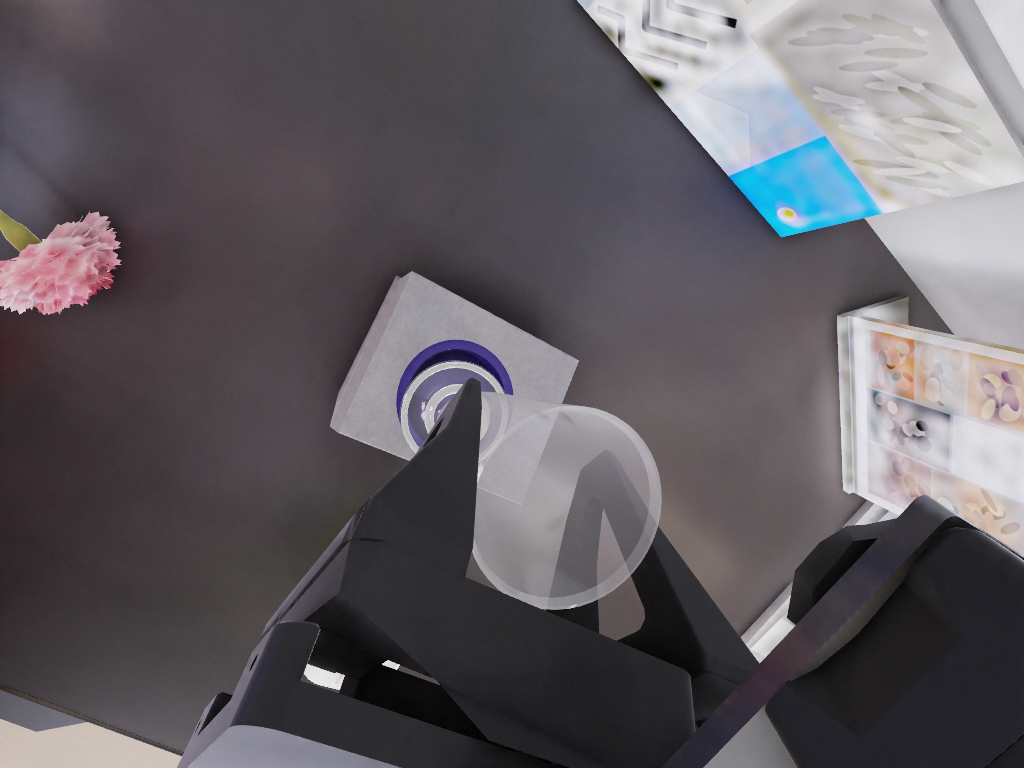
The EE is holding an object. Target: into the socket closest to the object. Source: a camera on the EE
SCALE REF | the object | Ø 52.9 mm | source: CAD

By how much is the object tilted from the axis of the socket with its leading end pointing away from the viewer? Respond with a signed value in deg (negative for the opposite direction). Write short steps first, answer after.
If it were straight, the object would be seen about 19° from end-on
It's seen about 13° from end-on
Its back end leans 19 - 13 = 6° toward the viewer, so its leading end points away from the viewer
So: 6
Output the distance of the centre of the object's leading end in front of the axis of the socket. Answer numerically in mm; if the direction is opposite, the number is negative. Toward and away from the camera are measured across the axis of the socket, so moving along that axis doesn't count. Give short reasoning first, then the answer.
Leading end at (455,415), socket at (457,401)
Gap along the axis ≈ 17.7 mm
Pushed straight in, it lands at (444,412)
Its miss has a component of 11.1 px toward the viewer
Scale that way ≈ 1.85 px/mm
Offset = 11.1 / 1.85 = 6.0 mm
So: 6.0
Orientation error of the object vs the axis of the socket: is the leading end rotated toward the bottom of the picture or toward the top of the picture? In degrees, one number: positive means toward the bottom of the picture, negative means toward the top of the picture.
-6
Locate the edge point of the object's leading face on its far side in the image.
(506,424)
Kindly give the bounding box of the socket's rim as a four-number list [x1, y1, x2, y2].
[406, 349, 505, 453]
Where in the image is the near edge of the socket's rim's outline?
(407,391)
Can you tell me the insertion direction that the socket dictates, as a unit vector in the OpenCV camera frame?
[-0.41, -0.02, 0.91]
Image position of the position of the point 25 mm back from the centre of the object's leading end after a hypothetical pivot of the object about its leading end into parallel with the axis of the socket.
(473,418)
